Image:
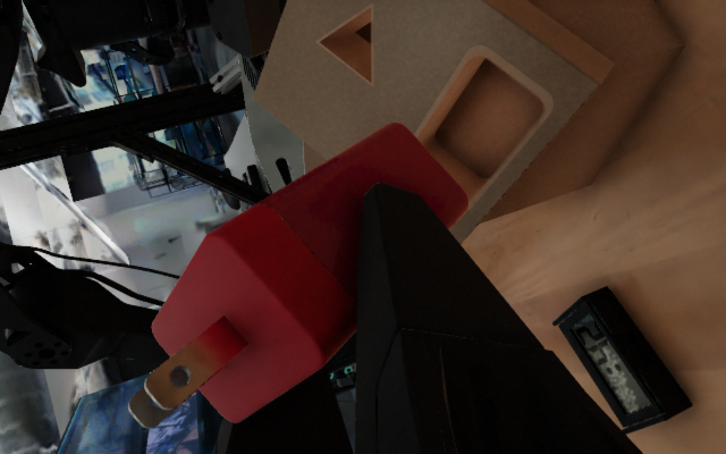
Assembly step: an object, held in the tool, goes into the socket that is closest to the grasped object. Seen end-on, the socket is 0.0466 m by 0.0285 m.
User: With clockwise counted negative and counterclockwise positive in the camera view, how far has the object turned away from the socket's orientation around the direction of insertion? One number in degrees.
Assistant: -10°

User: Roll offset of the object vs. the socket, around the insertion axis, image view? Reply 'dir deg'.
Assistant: cw 10

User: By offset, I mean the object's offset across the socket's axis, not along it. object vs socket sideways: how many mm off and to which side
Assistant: 2.4 mm, left

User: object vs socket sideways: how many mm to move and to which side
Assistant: 2.4 mm, right

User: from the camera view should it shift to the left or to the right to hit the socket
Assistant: to the right

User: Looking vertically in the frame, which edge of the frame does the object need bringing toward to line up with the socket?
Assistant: The top edge

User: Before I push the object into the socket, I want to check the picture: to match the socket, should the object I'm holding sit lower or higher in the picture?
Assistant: higher

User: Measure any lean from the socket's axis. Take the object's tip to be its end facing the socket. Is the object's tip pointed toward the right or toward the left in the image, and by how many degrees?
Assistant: Toward the right, 3°

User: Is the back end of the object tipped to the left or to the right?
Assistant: left

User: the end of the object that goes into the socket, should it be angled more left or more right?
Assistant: left

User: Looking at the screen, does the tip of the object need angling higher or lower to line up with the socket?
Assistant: Lower
